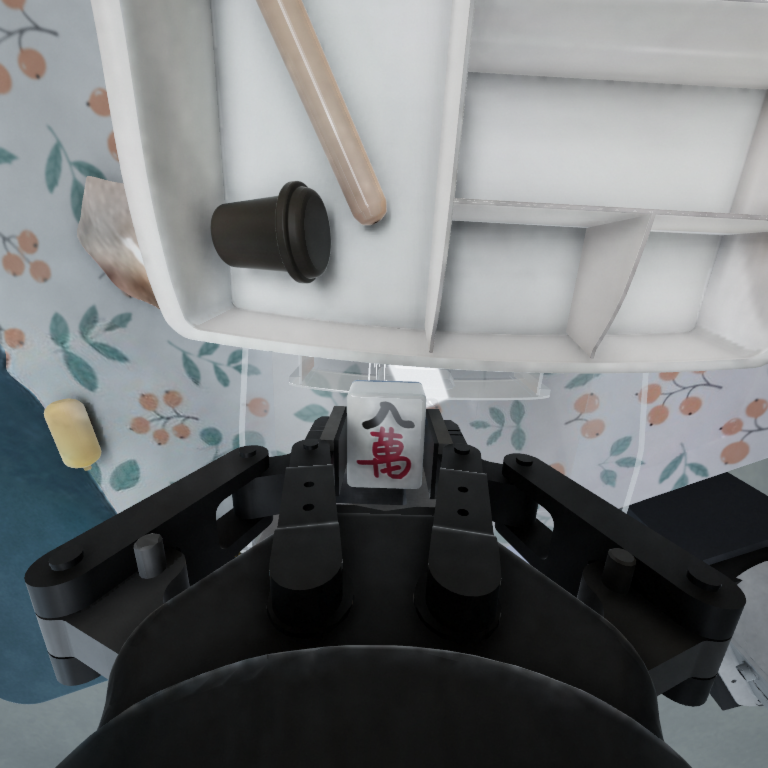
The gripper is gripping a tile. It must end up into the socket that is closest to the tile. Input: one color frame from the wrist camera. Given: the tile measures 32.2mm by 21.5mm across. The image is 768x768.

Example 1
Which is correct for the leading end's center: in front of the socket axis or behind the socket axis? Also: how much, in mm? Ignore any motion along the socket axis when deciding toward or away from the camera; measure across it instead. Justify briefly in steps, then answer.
Leading end at [384, 476], socket at [368, 488]
Gap along the axis ≈ 7.6 mm
Pushed straight in, it lands at [384, 491]
Its miss has a component of 2.4 px toward the viewer
Scale that way ≈ 1.24 px/mm
Offset = 2.4 / 1.24 = 1.9 mm
So: 1.9 mm in front
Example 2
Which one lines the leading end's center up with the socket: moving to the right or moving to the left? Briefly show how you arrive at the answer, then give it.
Leading end at [384, 476], socket at [368, 488]
Gap along the axis ≈ 7.6 mm
Pushed straight in, it lands at [384, 491]
Its miss has a component of 15.7 px to the right
Scale that way ≈ 2.14 px/mm
Offset = 15.7 / 2.14 = 7.3 mm
So: Left
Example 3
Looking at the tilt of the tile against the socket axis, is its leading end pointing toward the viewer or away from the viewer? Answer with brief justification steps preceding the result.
If it were straight, the tile would be seen about 58° from end-on
It's seen about 60° from end-on
Its tail end leans 60 - 58 = 2° away from the viewer, so its leading end points toward the viewer
So: Toward
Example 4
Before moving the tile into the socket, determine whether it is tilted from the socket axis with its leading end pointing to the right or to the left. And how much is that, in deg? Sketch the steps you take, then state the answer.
Leading end at [384, 476]
30 mm back along its center line: [386, 415]
If it were straight, that would be at [387, 415]
The difference has a component of 0.8 px to the left
At about 2.3 px/mm, that's 0.8 / 2.3 = 0.3 mm
Its tail end leans asin(0.3 / 30) = 1° that way, so its leading end points to the right
So: 1 degree right
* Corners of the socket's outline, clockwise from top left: [334, 473], [404, 475], [407, 505], [327, 502]
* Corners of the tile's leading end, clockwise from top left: [352, 464], [417, 466], [421, 490], [347, 488]
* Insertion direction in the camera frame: [-0.04, 0.95, 0.30]
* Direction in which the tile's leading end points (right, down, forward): [-0.02, 0.96, 0.27]
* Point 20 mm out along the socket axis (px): [369, 449]
